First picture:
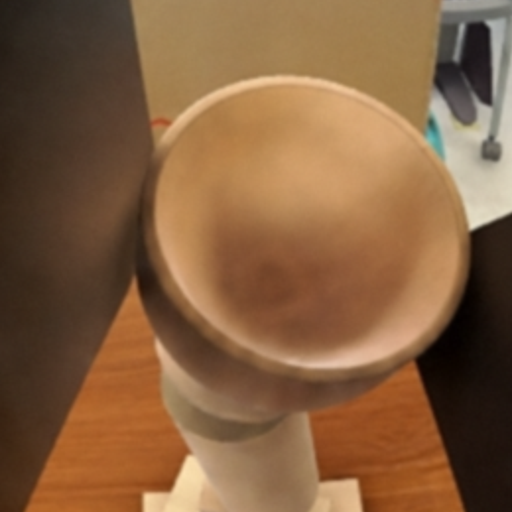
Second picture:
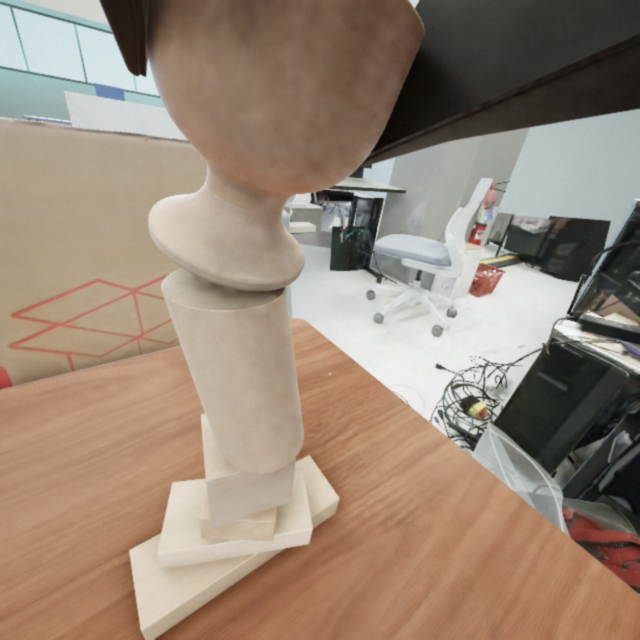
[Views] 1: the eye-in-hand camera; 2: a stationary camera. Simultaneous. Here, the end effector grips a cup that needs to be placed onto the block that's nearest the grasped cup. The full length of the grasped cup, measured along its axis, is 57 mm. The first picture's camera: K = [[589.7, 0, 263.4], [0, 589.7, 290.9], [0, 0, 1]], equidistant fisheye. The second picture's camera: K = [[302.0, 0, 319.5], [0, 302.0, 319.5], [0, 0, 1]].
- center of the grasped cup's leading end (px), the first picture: (247, 330)
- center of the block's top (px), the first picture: (230, 378)
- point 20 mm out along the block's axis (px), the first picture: (226, 330)
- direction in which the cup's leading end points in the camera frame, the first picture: [-0.19, 0.33, 0.92]
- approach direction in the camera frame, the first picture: [-0.01, 0.59, 0.80]
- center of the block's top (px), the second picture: (227, 282)
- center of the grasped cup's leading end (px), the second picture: (232, 245)
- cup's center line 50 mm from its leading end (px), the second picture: (296, 17)
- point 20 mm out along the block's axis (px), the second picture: (224, 203)
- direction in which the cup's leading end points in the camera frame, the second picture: [-0.41, 0.71, 0.58]
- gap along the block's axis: 7.4 mm
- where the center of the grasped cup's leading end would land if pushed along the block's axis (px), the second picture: (232, 270)
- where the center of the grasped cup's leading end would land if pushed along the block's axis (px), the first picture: (248, 347)
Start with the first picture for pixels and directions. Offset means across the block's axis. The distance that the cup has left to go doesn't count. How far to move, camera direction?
7.7 mm toward the camera.
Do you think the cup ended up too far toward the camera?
No
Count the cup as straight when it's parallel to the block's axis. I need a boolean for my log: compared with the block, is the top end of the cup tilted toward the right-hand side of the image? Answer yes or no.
yes
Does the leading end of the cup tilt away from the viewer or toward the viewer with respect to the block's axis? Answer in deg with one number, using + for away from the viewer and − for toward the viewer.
+17
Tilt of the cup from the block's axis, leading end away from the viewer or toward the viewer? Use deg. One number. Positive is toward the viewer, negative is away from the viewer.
-17
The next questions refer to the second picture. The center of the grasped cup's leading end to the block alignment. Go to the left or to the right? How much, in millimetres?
left, 1.6 mm
